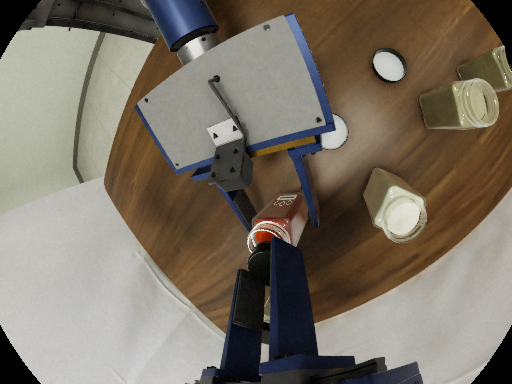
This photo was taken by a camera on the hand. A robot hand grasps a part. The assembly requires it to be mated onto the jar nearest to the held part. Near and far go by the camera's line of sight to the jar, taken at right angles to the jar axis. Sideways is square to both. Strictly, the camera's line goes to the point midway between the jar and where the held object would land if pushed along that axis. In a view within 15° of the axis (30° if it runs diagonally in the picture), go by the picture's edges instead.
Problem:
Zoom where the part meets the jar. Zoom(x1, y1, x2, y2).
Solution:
zoom(220, 200, 330, 310)
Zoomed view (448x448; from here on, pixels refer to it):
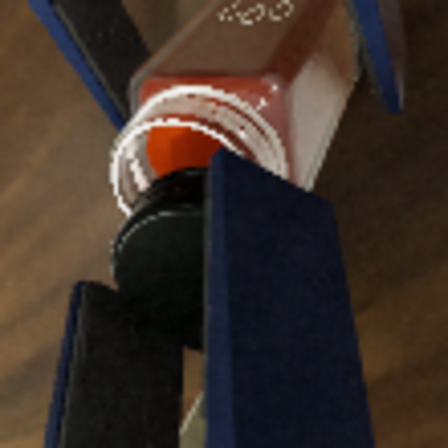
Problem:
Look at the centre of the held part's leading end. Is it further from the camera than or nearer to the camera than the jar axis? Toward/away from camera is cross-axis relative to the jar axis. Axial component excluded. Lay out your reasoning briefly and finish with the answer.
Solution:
Leading end at [221, 248], jar at [185, 191]
Gap along the axis ≈ 8.0 mm
Pushed straight on, it lands at [233, 227]
Its miss has a component of 6.5 px further from the camera
Scale that way ≈ 3.61 px/mm
Offset = 6.5 / 3.61 = 1.8 mm
Answer: further
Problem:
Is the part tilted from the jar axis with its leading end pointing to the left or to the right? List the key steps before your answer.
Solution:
Leading end at [221, 248]
10 mm back along its center line: [207, 278]
If it were straight, that would be at [205, 276]
The difference has a component of 2.7 px to the right
At about 5.02 px/mm, that's 2.7 / 5.02 = 0.5 mm
Its tail end leans asin(0.5 / 10) = 3° that way, so its leading end points to the left
Answer: left
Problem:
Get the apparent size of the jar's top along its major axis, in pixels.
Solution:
166
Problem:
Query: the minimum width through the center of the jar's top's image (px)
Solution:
130
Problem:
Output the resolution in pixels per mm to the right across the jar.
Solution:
4.6
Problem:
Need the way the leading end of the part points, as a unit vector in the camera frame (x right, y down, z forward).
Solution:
[0.35, -0.31, 0.88]
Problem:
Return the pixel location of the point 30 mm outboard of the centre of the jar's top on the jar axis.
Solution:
[128, 272]
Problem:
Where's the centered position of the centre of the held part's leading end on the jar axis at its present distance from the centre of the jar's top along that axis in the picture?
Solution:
[171, 210]
